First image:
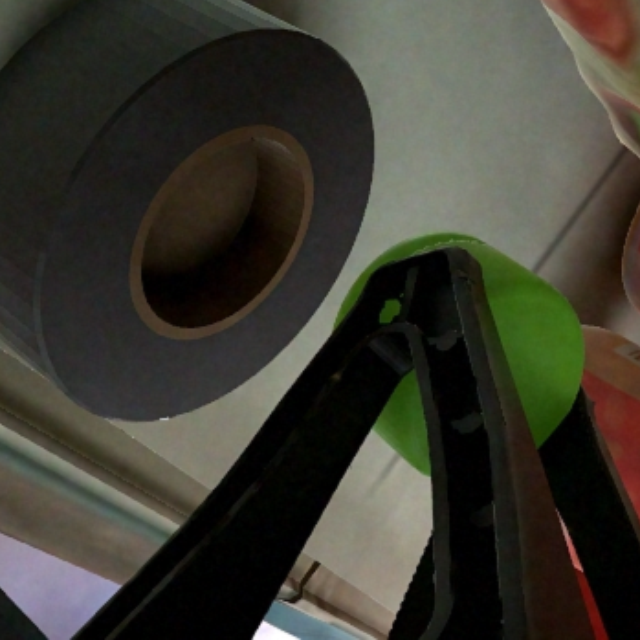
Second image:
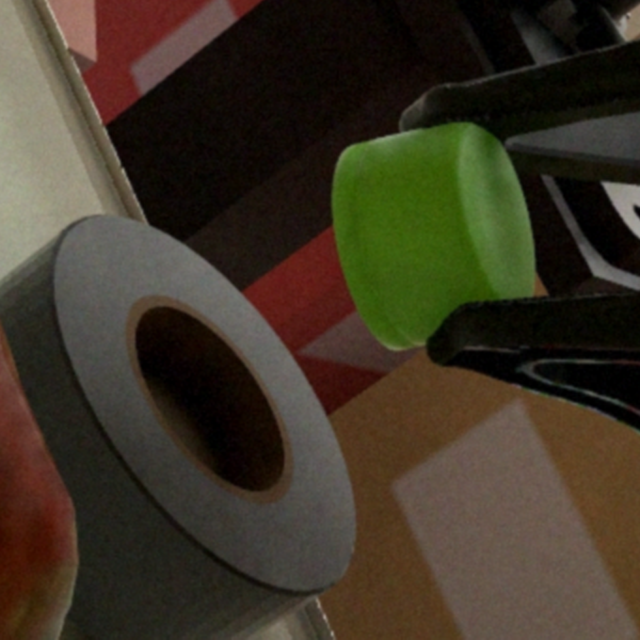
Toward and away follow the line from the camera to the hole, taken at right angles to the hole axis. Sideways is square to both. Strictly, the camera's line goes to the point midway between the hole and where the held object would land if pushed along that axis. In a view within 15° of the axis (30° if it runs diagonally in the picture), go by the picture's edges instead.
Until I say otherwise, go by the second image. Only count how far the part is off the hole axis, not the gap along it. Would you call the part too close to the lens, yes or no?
Yes

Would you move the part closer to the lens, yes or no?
No

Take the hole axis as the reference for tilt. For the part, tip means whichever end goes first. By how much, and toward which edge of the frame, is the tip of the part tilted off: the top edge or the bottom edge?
21.2° toward the top edge

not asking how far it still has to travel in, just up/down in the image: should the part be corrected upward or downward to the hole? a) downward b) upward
a

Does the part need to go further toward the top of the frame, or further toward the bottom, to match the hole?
Further toward the bottom
